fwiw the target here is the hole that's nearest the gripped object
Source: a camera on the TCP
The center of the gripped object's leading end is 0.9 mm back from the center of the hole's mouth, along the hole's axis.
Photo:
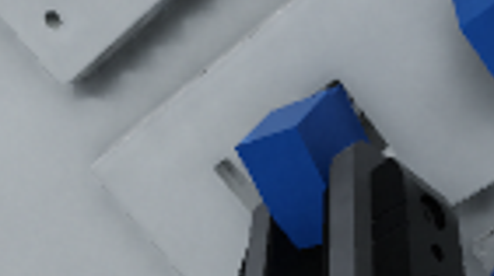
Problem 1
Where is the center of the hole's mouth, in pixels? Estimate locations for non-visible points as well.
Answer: [346, 129]
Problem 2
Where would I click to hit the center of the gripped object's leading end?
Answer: [342, 129]
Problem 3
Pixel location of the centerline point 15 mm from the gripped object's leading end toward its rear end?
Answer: [315, 163]
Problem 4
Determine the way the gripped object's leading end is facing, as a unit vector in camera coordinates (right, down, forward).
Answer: [0.28, -0.49, 0.83]
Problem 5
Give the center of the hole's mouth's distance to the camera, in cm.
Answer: 14.9 cm
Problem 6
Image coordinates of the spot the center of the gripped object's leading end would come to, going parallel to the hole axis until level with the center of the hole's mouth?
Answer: [343, 127]
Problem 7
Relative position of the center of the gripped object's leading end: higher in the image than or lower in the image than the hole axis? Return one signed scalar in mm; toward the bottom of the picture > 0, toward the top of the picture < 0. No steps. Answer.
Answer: -0.3
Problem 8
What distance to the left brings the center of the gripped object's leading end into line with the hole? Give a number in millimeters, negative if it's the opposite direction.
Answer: -0.6
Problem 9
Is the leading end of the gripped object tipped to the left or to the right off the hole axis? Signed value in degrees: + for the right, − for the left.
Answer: 4
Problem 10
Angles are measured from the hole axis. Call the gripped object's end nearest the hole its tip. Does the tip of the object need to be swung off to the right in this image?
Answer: No.
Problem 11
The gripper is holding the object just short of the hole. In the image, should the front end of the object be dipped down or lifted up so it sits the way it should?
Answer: down
